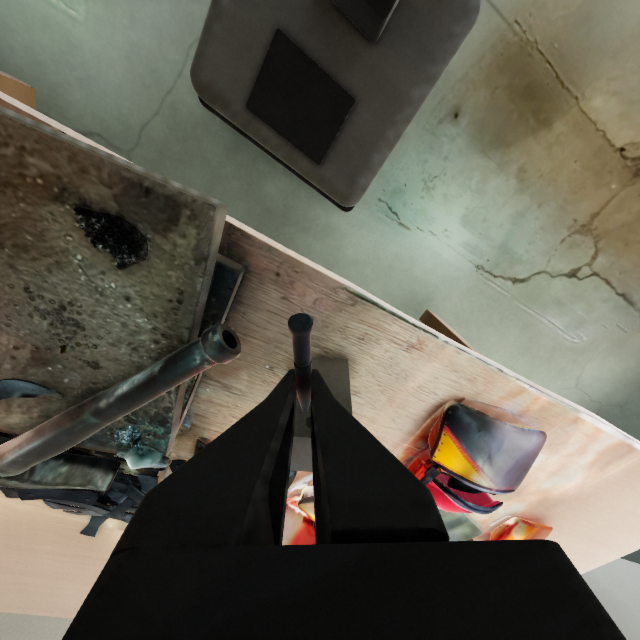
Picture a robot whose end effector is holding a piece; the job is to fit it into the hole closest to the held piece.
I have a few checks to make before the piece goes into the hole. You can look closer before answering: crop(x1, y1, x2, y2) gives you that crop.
crop(240, 360, 340, 460)
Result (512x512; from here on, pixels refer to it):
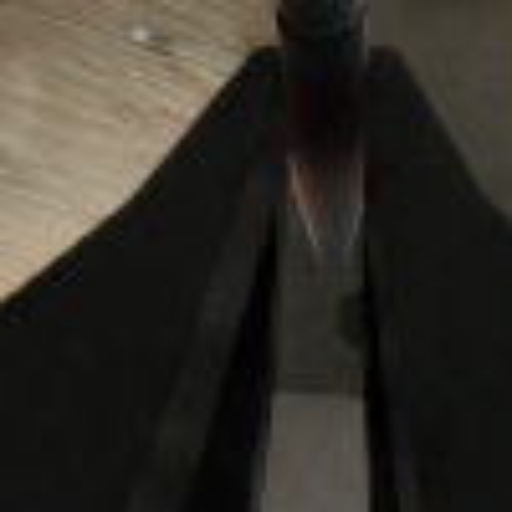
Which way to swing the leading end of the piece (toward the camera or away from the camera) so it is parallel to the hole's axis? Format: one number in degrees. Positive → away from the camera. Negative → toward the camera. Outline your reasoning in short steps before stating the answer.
If it were straight, the piece would be seen about 42° from end-on
It's seen about 23° from end-on
Its back end leans 42 - 23 = 19° toward the camera, so its leading end points away from the camera
=> -19
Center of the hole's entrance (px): (370, 317)
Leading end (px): (334, 260)
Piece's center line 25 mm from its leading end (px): (329, 159)
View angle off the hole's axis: 40 deg
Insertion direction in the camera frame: [-0.03, 0.89, 0.45]
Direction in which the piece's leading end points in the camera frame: [-0.02, 0.69, 0.72]
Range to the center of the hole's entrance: 15.8 cm
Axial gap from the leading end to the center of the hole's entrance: 9.6 mm
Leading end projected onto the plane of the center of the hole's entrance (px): (334, 319)
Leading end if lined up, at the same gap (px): (371, 259)
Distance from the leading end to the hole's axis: 4.3 mm
